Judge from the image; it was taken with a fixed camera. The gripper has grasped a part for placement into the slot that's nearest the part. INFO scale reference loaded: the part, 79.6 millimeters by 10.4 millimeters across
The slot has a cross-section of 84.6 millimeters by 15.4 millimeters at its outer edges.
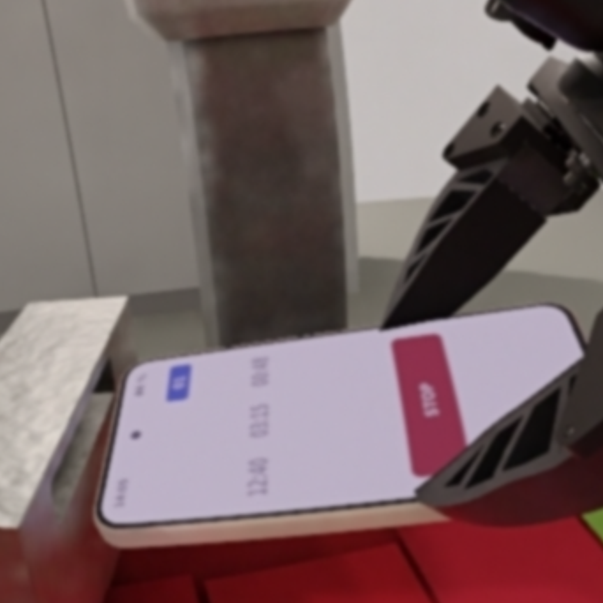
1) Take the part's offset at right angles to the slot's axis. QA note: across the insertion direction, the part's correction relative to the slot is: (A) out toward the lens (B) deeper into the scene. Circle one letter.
A

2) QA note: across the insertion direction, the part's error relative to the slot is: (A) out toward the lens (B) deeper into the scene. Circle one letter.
B

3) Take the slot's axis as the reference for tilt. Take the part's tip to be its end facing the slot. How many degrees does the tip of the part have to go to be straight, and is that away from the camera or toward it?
5.8°, toward the camera

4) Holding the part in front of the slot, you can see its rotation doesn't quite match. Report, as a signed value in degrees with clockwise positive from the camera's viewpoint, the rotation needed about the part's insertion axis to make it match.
+16.1 degrees

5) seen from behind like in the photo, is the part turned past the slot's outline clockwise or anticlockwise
anticlockwise

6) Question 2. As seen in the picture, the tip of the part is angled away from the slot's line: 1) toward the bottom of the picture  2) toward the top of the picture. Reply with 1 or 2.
1

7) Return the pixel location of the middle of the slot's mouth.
[87, 430]

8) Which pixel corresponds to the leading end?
[110, 448]

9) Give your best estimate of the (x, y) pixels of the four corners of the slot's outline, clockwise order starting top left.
[110, 353], [115, 390], [58, 529], [49, 485]

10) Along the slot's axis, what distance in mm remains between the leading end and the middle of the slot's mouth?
4.1 mm

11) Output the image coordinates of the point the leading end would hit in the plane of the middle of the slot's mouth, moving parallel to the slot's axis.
[99, 448]

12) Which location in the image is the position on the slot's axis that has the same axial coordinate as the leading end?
[99, 430]
